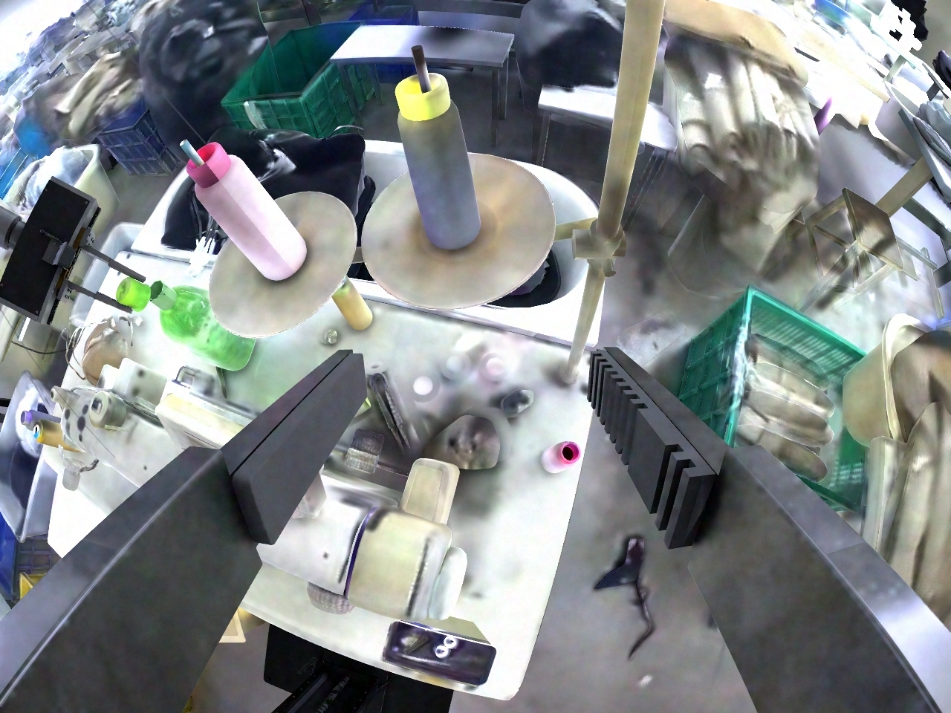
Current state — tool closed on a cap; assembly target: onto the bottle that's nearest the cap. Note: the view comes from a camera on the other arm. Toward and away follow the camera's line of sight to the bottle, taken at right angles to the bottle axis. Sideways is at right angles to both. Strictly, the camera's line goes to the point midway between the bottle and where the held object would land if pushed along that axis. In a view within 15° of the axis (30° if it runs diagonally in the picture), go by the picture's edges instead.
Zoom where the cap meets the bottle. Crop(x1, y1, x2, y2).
crop(90, 250, 190, 350)
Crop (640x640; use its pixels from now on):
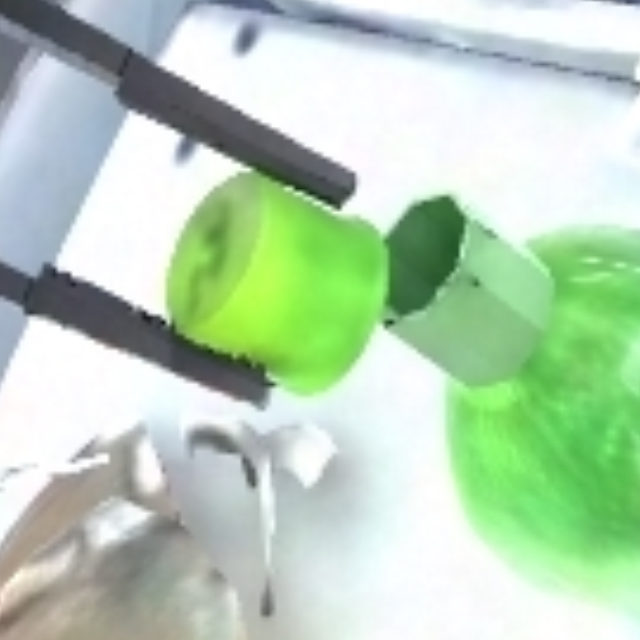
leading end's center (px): (331, 308)
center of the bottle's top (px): (417, 256)
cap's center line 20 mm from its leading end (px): (265, 270)
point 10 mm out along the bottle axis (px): (387, 233)
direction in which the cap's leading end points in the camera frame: [0.06, 0.26, 0.96]
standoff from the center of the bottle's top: 3.9 mm
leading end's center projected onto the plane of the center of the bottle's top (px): (343, 316)
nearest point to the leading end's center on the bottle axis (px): (405, 247)

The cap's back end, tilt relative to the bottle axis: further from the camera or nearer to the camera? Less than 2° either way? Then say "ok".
ok

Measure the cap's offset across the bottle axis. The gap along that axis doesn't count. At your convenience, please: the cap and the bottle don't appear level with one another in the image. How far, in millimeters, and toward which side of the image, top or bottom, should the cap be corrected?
Toward the top, 18.4 mm

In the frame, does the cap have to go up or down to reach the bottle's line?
It has to go up in the frame.

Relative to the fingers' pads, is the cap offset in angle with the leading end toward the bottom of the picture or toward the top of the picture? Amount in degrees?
0°

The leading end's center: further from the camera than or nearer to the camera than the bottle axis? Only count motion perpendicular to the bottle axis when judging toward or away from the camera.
further

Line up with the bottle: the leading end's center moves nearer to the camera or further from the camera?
nearer
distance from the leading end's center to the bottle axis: 21.7 mm
